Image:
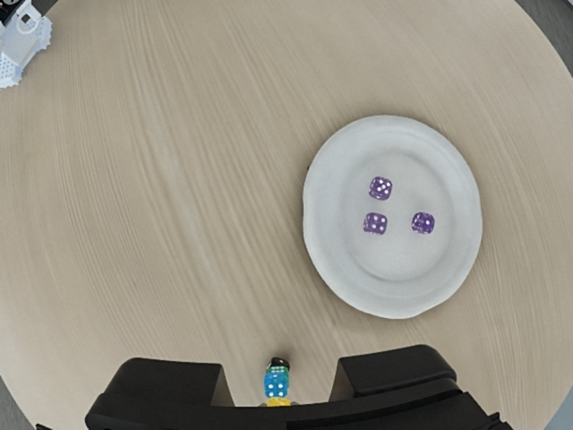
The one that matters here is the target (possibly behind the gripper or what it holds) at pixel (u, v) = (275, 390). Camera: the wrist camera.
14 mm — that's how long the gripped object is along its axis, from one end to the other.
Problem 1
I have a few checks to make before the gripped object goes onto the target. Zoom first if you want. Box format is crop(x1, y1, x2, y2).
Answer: crop(230, 330, 330, 430)
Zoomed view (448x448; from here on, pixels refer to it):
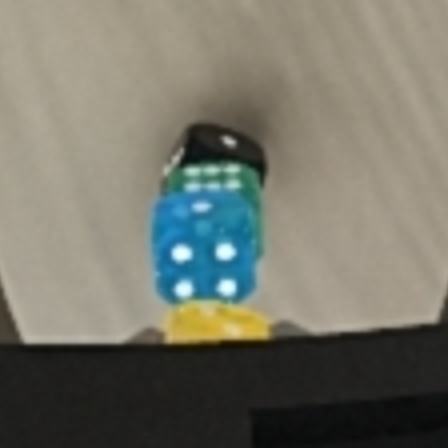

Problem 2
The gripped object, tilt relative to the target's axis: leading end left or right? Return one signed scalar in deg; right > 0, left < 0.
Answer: 0

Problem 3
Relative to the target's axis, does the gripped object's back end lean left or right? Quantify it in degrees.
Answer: 0°

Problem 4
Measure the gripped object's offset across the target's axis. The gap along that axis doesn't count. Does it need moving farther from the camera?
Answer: No.

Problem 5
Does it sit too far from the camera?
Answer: Yes.
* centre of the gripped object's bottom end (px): (211, 342)
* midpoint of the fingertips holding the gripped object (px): (211, 352)
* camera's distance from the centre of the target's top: 18.3 cm
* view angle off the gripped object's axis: 33°
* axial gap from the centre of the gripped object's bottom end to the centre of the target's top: 15.6 mm
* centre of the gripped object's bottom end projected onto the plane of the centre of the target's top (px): (208, 286)
